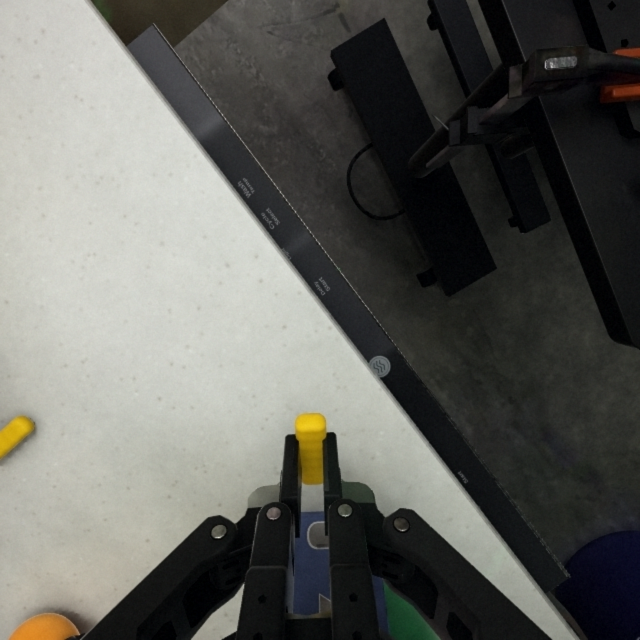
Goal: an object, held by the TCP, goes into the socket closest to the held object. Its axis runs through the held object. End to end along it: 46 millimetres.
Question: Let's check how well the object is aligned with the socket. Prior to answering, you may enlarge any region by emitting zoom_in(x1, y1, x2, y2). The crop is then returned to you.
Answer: zoom_in(230, 430, 400, 600)
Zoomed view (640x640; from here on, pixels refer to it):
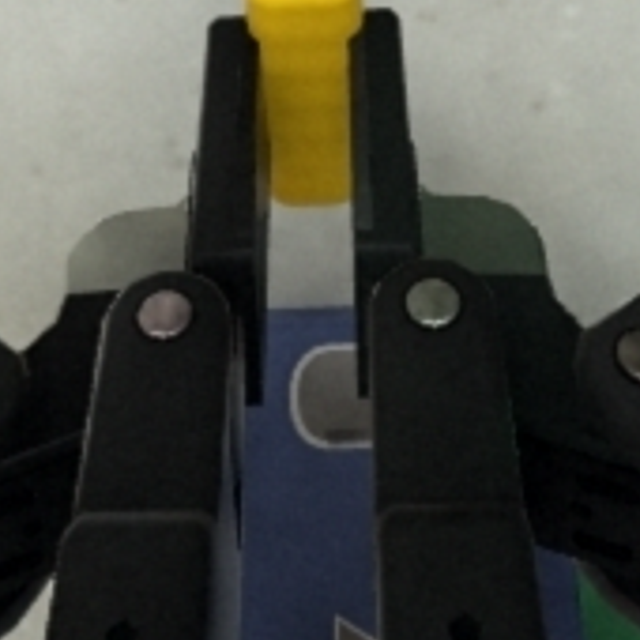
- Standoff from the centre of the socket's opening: 43.0 mm
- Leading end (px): (314, 183)
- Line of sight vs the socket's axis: 23°
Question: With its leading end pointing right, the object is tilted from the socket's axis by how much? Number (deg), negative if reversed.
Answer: 0
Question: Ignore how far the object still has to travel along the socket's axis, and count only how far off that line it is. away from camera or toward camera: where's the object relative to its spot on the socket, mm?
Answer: away from camera, 8.4 mm
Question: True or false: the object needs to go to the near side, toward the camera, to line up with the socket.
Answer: True
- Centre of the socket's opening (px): (356, 394)
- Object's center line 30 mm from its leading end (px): (307, 41)
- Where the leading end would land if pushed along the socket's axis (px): (321, 337)
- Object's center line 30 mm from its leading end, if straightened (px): (308, 49)
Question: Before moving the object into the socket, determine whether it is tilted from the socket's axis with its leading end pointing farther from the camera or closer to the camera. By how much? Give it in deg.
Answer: Closer, 2°
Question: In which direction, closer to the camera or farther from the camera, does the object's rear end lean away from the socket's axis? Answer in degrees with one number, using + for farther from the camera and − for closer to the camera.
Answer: +2
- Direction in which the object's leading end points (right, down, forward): [0.02, 0.81, 0.58]
